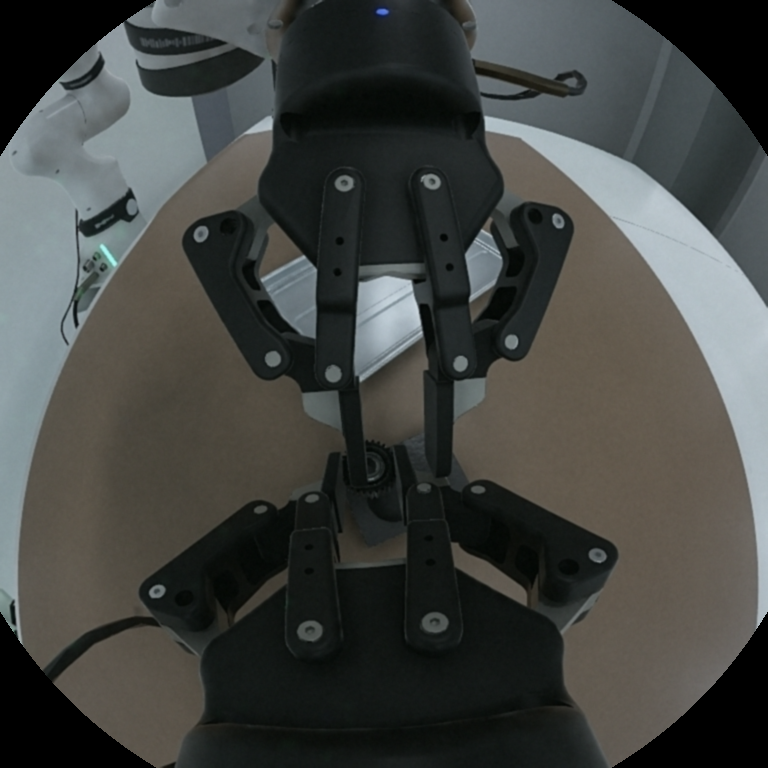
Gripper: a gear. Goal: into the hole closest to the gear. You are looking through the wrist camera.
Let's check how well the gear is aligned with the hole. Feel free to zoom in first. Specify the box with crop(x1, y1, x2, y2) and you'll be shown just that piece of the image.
crop(260, 390, 430, 560)
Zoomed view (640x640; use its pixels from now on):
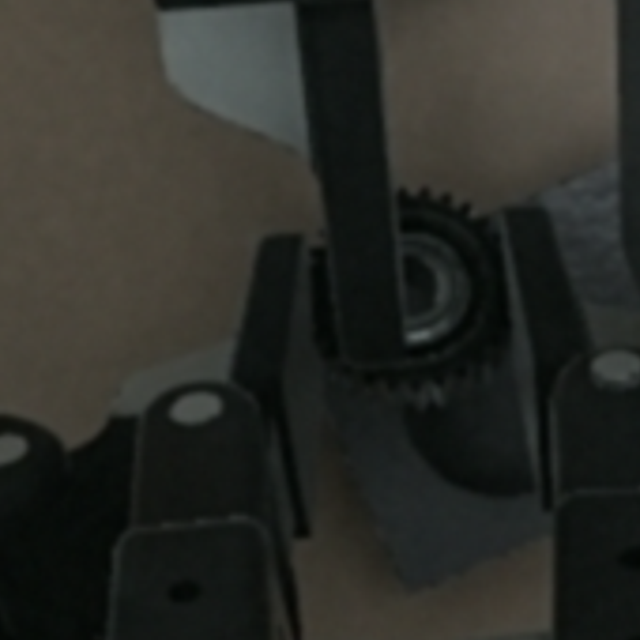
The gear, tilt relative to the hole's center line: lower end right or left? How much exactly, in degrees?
Right, 2°
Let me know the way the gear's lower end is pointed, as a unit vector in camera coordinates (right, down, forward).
[0.02, 0.56, 0.83]
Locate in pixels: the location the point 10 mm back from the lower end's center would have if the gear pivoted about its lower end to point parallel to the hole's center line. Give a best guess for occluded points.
(412, 296)
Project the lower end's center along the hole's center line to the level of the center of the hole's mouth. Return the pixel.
(416, 333)
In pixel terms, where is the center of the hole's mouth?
(503, 396)
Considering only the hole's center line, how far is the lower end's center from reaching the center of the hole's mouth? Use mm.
Hard to tell when looking along the axis: about 8 to 27 mm. A look from the side would help.
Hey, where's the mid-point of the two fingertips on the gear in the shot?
(410, 287)
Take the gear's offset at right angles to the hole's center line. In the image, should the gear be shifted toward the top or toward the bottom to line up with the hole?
Toward the bottom
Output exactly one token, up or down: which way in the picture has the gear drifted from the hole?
up
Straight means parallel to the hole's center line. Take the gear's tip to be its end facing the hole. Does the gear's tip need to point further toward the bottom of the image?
No
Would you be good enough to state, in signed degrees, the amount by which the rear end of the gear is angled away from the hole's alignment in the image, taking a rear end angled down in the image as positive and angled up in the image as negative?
-5°
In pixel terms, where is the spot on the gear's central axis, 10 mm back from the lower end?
(409, 290)
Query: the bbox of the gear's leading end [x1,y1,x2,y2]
[310, 219, 517, 413]
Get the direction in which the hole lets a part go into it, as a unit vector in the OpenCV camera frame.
[-0.02, 0.49, 0.87]
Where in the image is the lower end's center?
(414, 313)
